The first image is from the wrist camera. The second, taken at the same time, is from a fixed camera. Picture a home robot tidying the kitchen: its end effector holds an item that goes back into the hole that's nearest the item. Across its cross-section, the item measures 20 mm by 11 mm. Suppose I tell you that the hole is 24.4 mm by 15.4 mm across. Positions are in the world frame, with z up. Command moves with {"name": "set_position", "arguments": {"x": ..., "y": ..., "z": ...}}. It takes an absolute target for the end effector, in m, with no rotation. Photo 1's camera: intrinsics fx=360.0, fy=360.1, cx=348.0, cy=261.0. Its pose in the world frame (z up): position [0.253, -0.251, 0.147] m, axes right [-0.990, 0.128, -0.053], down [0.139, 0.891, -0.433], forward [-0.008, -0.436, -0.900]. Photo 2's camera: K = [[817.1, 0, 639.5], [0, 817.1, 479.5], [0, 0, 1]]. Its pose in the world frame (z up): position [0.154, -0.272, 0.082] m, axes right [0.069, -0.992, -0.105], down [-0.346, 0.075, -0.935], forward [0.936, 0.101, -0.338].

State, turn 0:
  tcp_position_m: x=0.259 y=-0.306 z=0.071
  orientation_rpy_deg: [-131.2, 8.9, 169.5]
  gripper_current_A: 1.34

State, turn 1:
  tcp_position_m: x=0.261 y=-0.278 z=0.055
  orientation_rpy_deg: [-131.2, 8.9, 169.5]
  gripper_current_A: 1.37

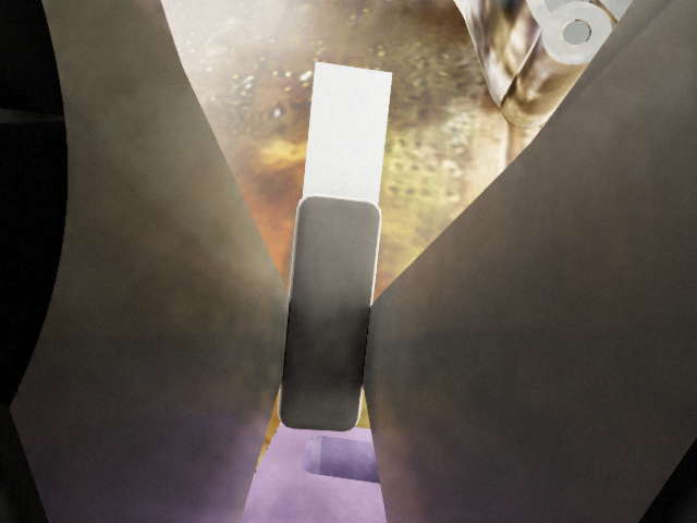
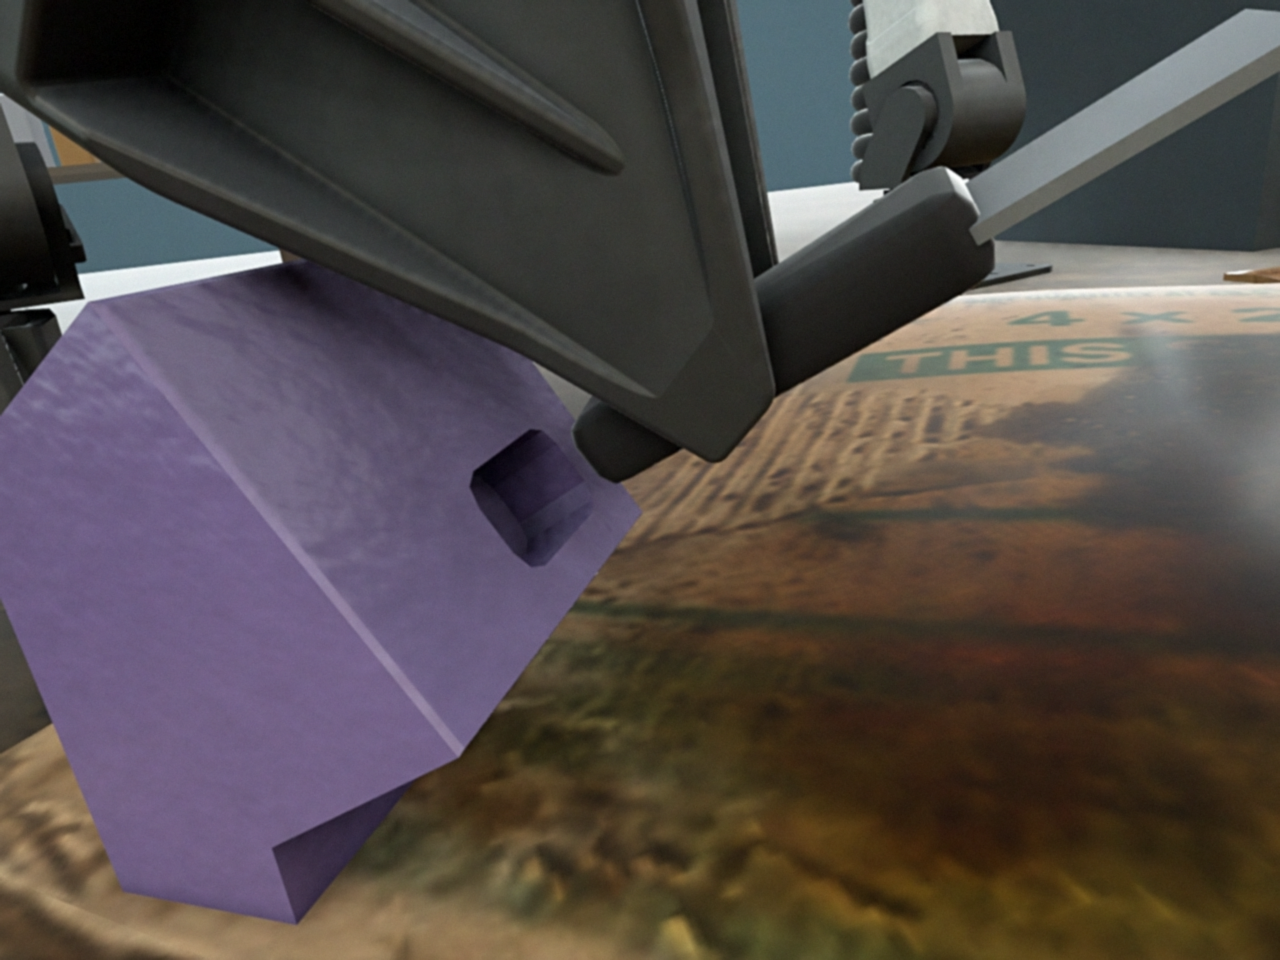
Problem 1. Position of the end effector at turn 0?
x=0.259 y=-0.306 z=0.071
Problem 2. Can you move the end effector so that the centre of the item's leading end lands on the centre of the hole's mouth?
{"name": "set_position", "arguments": {"x": 0.254, "y": -0.269, "z": 0.050}}
